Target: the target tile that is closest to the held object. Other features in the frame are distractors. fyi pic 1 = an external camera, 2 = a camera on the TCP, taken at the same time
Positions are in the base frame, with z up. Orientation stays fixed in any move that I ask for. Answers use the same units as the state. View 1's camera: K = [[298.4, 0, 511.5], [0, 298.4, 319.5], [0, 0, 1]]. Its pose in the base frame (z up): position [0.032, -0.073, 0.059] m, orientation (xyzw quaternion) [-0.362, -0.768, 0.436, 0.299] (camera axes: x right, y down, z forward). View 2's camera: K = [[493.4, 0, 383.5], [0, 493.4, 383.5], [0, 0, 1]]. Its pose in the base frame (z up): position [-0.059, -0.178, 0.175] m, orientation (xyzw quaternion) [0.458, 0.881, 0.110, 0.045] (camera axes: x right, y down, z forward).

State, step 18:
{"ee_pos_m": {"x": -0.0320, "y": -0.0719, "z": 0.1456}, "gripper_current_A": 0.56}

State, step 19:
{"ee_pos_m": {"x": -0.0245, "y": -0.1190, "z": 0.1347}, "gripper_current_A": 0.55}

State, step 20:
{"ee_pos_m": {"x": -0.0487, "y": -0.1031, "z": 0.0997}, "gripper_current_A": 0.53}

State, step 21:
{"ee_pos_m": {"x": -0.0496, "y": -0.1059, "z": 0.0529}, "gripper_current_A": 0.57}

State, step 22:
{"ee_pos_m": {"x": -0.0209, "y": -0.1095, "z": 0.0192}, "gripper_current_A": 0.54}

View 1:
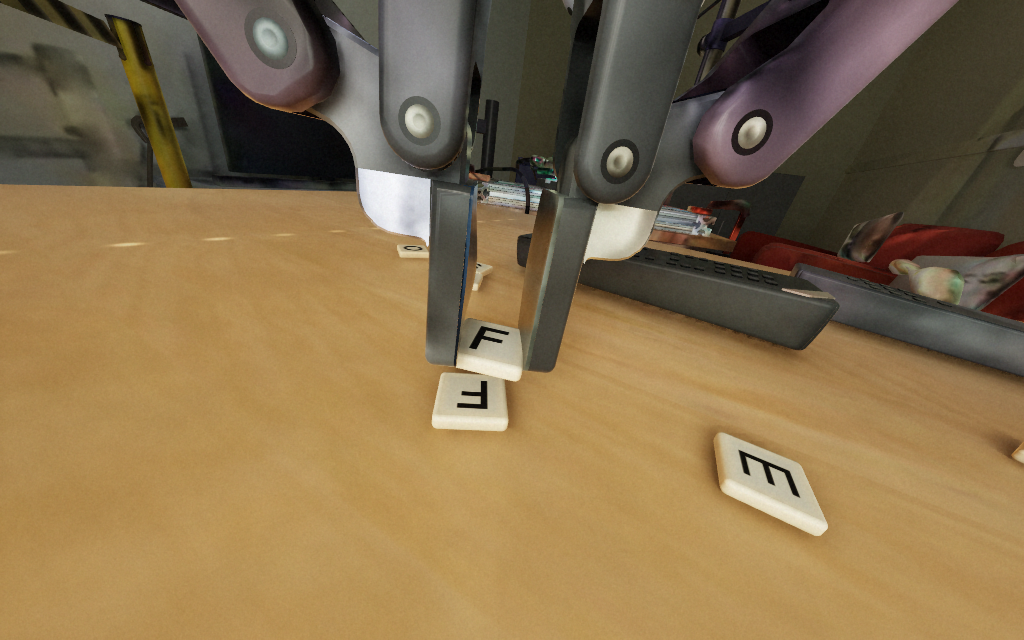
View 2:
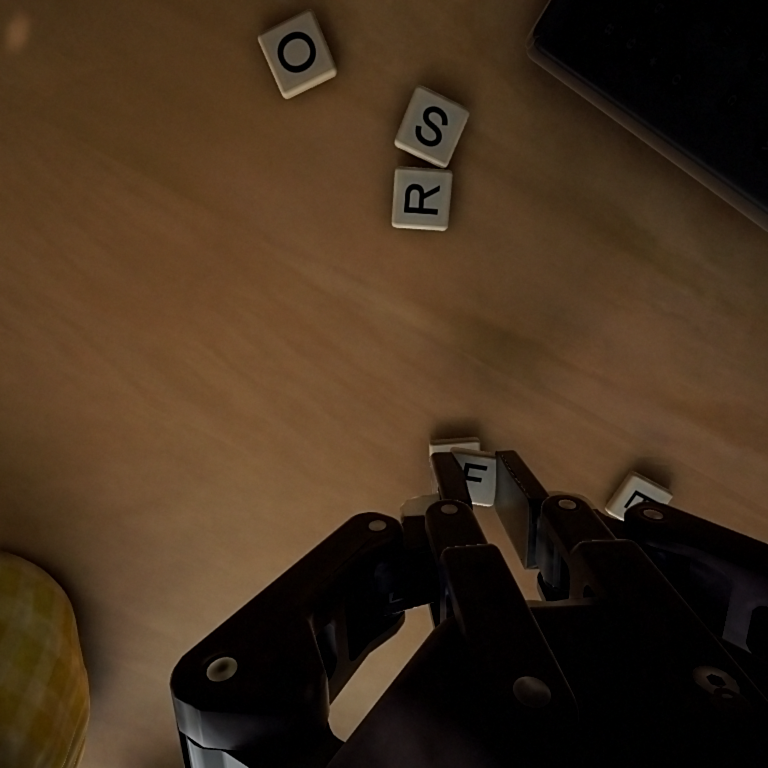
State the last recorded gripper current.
0.54 A
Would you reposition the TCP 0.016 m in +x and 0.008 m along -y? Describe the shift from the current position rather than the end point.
{"x": 0.0160, "y": -0.0080, "z": 0.0000}
